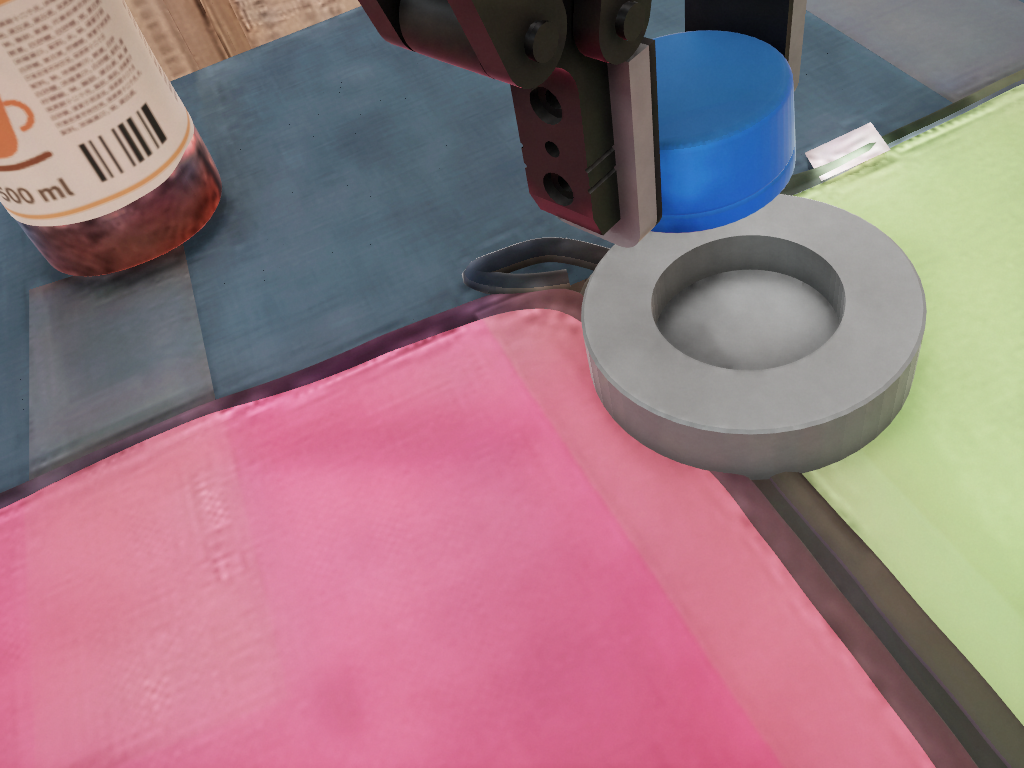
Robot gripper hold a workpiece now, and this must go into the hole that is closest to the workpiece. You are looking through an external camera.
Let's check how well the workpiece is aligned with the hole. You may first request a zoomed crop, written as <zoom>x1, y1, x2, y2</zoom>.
<zoom>330, 20, 910, 600</zoom>
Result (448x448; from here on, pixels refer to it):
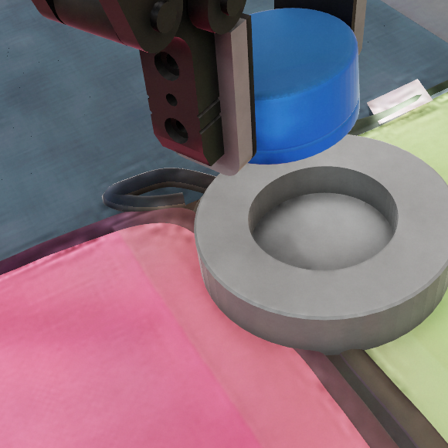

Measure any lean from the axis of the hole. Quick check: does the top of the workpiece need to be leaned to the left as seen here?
No.

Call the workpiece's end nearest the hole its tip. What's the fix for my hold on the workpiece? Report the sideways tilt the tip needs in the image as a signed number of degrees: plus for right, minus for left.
-2°

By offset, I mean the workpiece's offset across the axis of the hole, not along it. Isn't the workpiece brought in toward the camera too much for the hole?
Yes

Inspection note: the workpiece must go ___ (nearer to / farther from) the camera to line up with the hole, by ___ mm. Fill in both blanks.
Farther from, 5 mm

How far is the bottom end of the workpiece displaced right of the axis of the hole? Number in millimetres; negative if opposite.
-12

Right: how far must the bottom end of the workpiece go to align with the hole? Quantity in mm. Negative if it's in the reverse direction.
12

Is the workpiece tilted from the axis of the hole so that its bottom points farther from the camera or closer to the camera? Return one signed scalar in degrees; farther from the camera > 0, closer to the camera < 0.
-2

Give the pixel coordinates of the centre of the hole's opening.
[321, 215]

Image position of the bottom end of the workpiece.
[275, 116]

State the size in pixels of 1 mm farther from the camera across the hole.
2.4

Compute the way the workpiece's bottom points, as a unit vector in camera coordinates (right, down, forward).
[0.22, 0.67, 0.71]

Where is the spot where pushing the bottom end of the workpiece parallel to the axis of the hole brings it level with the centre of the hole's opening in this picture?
[281, 229]
